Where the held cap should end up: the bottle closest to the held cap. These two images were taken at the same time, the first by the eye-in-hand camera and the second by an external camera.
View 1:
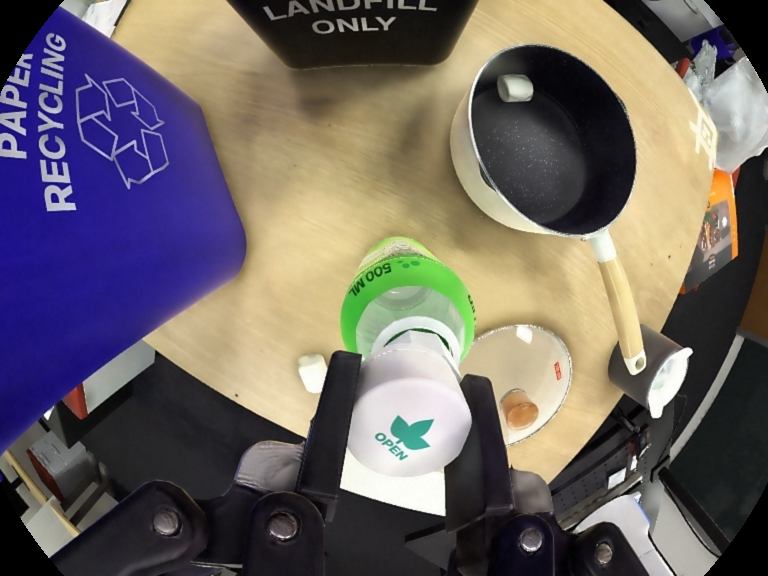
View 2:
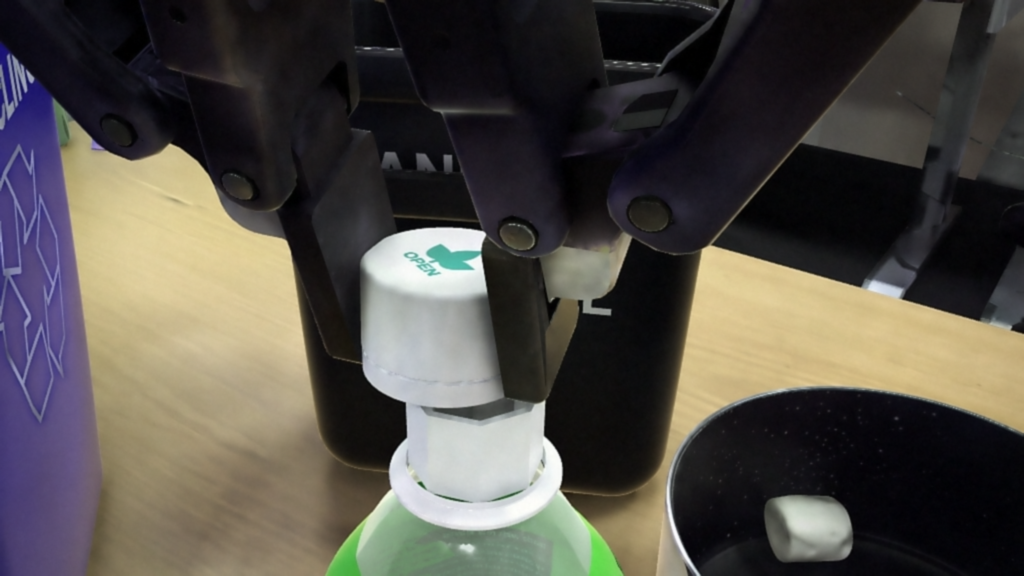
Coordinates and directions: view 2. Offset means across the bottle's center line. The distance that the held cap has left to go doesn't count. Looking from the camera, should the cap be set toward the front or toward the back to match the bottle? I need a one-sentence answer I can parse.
It should be set toward the front.

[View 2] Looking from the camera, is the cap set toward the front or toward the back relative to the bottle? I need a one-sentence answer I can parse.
It is set toward the back.

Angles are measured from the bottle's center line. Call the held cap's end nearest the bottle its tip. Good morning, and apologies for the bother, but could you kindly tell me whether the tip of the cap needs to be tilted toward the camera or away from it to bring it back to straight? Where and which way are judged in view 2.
Away

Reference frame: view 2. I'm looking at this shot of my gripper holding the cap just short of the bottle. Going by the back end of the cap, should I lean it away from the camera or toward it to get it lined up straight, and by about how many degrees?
Toward the camera, 3°
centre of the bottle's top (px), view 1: (421, 388)
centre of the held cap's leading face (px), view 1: (403, 391)
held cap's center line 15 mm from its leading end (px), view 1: (407, 420)
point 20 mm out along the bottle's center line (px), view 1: (429, 431)
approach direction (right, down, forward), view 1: [0.01, -0.22, 0.97]
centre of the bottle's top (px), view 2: (476, 383)
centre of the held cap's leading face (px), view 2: (447, 364)
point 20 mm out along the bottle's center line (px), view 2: (476, 284)
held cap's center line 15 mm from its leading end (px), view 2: (448, 288)
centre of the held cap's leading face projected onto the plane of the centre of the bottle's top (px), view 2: (447, 378)
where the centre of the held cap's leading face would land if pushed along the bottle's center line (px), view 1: (403, 385)

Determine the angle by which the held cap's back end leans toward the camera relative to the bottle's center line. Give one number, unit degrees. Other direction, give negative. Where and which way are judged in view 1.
+3

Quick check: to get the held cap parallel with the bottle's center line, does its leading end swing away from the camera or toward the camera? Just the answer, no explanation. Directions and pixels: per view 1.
toward
